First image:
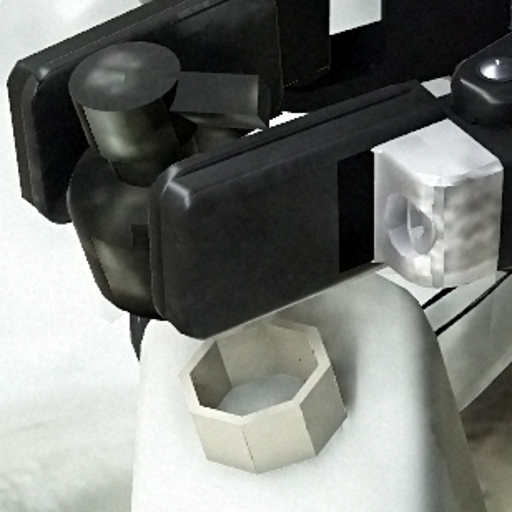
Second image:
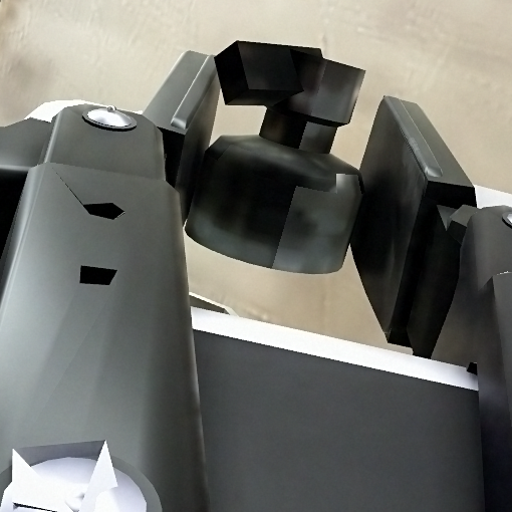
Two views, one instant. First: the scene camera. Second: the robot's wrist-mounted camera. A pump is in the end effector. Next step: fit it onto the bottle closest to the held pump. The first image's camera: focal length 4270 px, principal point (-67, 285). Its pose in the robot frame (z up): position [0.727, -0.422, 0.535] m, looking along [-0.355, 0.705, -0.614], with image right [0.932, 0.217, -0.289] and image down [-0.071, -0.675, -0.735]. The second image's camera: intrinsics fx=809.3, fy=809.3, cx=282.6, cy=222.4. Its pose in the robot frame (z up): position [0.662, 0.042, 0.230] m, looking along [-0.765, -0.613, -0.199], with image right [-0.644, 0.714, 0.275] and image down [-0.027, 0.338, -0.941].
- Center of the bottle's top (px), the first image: (253, 369)
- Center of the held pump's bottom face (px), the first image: (191, 260)
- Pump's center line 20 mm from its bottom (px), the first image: (147, 141)
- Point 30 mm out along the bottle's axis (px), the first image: (193, 190)
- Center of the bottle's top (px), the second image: (187, 311)
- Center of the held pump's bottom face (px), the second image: (263, 249)
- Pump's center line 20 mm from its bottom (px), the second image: (300, 124)
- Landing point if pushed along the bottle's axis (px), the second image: (241, 326)
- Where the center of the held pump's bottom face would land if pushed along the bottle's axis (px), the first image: (217, 336)

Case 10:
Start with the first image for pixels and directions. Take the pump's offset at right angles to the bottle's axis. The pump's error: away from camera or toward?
Away from the camera.

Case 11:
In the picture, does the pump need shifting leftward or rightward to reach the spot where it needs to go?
It needs shifting rightward.

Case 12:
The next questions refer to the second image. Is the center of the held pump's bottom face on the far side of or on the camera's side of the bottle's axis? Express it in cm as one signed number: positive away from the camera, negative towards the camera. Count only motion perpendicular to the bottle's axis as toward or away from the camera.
0.00

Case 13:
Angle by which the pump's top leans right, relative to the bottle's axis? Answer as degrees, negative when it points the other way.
0
